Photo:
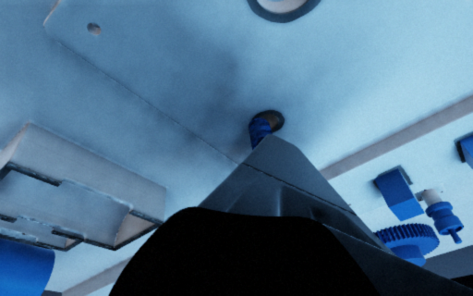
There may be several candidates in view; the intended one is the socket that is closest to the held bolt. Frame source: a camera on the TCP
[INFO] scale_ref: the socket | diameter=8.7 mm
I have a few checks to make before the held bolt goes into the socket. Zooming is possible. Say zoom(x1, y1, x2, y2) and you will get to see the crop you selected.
zoom(210, 70, 310, 170)
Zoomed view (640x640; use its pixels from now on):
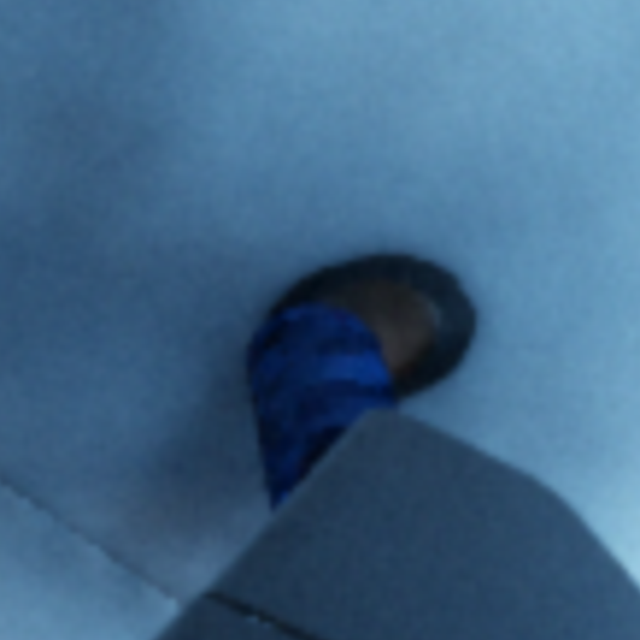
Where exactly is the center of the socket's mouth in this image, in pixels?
(366, 336)
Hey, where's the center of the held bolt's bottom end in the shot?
(313, 357)
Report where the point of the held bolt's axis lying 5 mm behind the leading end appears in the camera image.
(325, 411)
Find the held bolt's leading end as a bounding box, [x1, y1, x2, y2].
[246, 302, 380, 411]
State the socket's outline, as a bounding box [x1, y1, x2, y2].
[291, 280, 440, 389]
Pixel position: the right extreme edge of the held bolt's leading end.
(380, 342)
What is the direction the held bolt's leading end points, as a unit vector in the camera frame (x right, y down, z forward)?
[-0.07, -0.65, 0.75]
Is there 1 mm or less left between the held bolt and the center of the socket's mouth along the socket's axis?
yes
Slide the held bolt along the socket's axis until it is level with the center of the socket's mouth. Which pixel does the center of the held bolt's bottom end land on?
(311, 347)
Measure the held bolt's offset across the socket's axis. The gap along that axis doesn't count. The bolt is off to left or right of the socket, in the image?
Left
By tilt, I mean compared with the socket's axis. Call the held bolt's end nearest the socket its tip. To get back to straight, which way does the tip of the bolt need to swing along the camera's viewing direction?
Toward the camera
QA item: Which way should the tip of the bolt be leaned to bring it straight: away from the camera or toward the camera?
The tip should be leaned 8° toward the camera.
